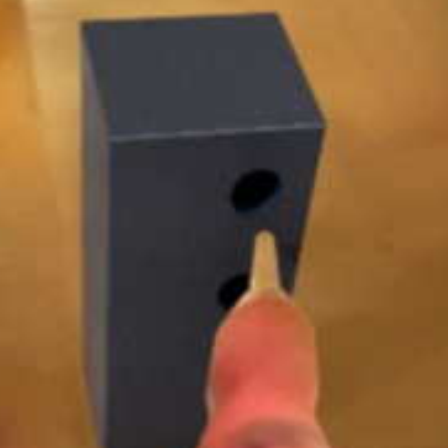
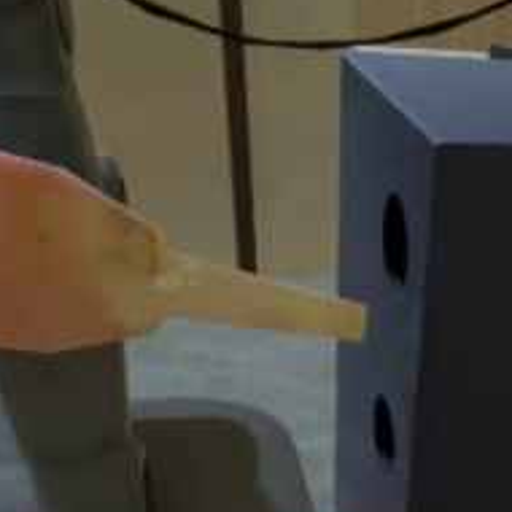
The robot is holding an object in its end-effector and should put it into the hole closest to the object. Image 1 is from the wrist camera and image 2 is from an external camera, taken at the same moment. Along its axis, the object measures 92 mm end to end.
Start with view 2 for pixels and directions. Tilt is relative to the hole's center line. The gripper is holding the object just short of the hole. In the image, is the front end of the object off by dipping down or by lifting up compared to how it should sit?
down
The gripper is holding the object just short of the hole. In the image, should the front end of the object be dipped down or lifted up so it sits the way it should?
up
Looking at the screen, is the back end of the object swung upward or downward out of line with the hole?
upward
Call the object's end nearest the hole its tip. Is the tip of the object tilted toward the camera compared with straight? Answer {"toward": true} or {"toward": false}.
{"toward": true}
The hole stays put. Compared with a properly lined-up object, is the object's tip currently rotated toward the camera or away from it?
The tip is rotated 10° toward the camera.
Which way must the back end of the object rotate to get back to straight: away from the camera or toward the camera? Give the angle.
Toward the camera, 10°
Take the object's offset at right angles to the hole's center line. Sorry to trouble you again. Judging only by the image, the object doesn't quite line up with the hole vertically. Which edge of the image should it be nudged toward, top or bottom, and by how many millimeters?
Top, 7 mm
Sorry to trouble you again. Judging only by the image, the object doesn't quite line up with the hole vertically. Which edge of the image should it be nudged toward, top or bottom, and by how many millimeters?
Top, 7 mm
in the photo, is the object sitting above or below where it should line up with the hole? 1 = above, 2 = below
2
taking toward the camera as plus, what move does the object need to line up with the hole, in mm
+2 mm
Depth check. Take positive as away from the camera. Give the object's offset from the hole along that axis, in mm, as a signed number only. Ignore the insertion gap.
+2
